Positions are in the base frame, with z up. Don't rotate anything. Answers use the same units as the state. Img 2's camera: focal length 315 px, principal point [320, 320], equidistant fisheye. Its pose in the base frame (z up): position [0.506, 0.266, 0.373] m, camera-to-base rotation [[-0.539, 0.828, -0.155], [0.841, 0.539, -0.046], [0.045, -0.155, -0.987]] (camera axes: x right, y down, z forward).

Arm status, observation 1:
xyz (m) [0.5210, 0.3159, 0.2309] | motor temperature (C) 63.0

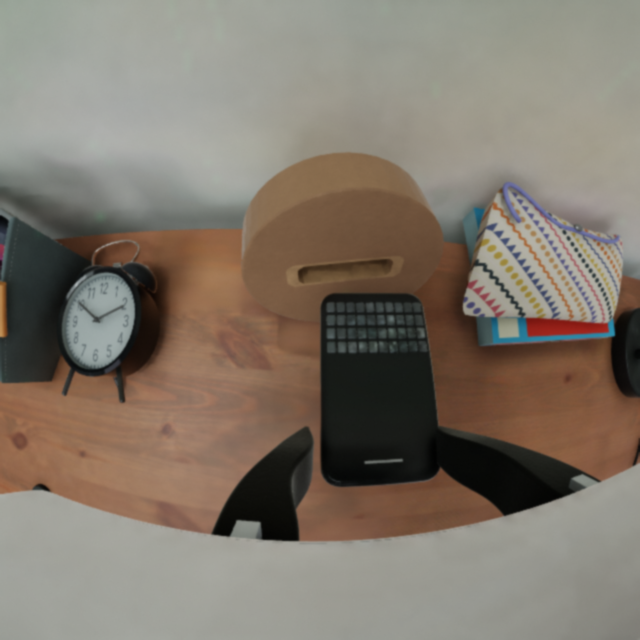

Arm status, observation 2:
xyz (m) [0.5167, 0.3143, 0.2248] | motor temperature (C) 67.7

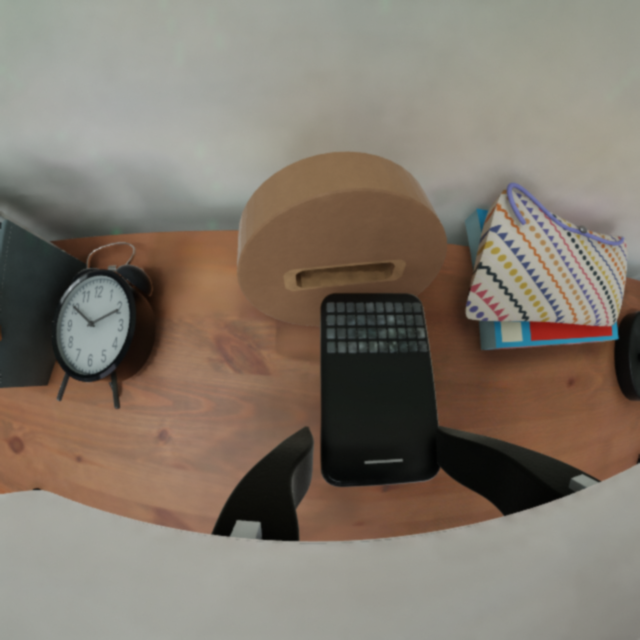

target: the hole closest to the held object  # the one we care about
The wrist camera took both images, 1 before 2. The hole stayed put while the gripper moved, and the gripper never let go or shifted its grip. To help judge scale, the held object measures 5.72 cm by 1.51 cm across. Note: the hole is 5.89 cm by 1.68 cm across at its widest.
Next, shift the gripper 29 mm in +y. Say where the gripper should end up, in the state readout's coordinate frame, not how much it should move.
[0.5167, 0.3433, 0.2248]

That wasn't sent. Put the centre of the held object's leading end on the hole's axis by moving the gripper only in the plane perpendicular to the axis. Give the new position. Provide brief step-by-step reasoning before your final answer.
Now at [0.5167, 0.3143, 0.2248]
Move by [0.0074, -0.0085, -0.0006]
x: 0.5167 + 0.0074 = 0.5241
y: 0.3143 - 0.0085 = 0.3058
z: 0.2248 - 0.0006 = 0.2242
Answer: [0.5241, 0.3058, 0.2242]

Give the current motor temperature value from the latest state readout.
67.7 C
